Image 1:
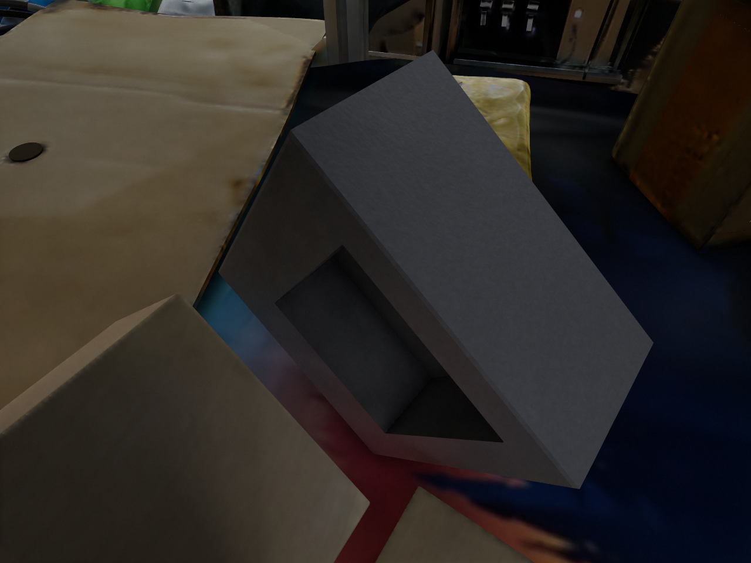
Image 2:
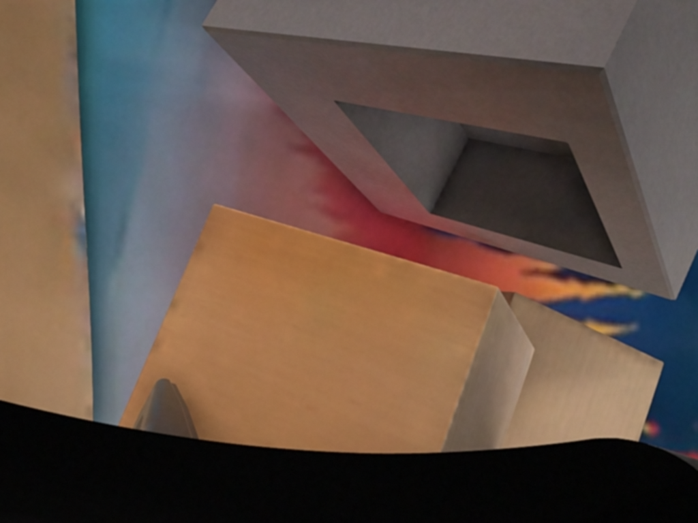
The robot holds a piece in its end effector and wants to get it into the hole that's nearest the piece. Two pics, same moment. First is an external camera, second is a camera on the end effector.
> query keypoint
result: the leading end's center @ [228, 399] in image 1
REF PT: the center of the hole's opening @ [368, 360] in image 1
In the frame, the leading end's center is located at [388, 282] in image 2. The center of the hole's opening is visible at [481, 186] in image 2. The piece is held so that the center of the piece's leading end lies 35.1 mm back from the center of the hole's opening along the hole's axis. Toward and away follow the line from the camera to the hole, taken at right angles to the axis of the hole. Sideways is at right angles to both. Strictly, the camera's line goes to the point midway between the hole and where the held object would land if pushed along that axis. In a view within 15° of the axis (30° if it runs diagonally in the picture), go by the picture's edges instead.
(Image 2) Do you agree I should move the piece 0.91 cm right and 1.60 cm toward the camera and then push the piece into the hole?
No. That move goes the wrong way. Swing the piece's tail end 7° left, pivoting on its leading end. Twist it 12° counterclockwise, as seen from its tail end. Move the piece 0.91 cm right and 1.60 cm away from the camera. Then push it straight in.
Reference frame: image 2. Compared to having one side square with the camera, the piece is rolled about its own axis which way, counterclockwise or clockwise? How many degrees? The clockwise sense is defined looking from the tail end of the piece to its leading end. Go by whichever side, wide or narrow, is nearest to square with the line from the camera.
21° counterclockwise
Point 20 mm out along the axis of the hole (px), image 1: [319, 411]
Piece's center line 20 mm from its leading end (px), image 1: [160, 470]
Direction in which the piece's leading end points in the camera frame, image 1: [0.55, -0.62, 0.56]
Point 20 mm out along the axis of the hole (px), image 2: [446, 256]
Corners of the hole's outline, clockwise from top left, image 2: [333, 100], [568, 142], [622, 268], [429, 213]
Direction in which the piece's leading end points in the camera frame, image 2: [0.36, -0.92, 0.16]
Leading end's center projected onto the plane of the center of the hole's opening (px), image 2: [458, 147]
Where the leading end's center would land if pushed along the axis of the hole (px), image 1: [328, 310]
